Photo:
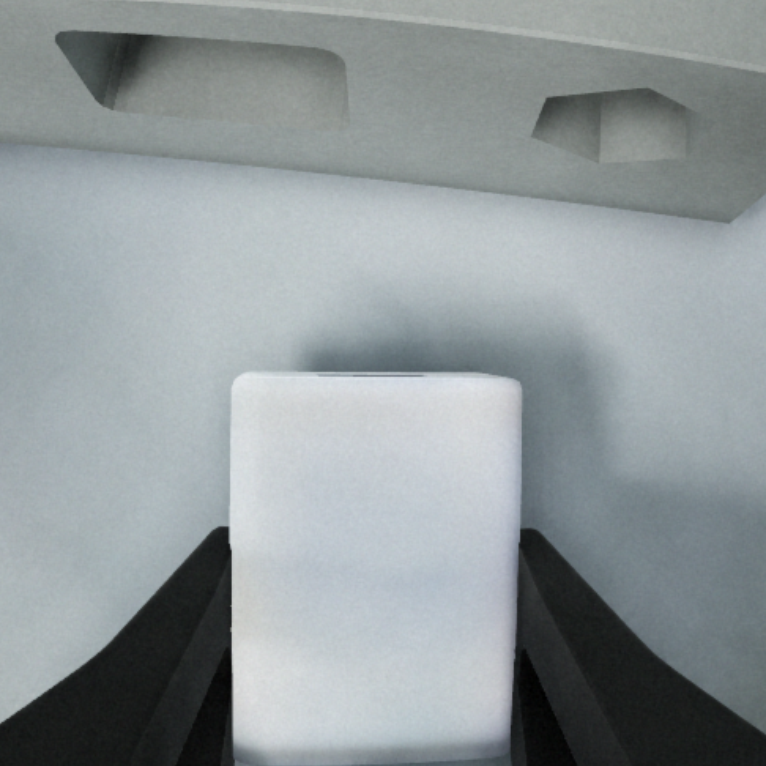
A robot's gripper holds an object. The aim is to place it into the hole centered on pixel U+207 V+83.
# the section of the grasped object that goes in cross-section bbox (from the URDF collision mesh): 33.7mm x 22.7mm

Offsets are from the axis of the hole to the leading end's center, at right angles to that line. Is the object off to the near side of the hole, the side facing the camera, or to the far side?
far

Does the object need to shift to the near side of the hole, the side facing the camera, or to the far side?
near

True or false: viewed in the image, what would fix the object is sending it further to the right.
False

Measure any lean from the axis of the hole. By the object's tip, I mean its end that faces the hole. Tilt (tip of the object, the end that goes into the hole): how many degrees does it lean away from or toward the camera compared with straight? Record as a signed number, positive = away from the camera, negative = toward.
-9°

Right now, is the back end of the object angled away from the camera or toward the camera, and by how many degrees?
Away from the camera, 9 degrees

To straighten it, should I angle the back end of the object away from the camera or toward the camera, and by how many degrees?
Toward the camera, 9 degrees

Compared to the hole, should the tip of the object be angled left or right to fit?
Right.

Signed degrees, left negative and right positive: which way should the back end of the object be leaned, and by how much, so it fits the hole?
-8°
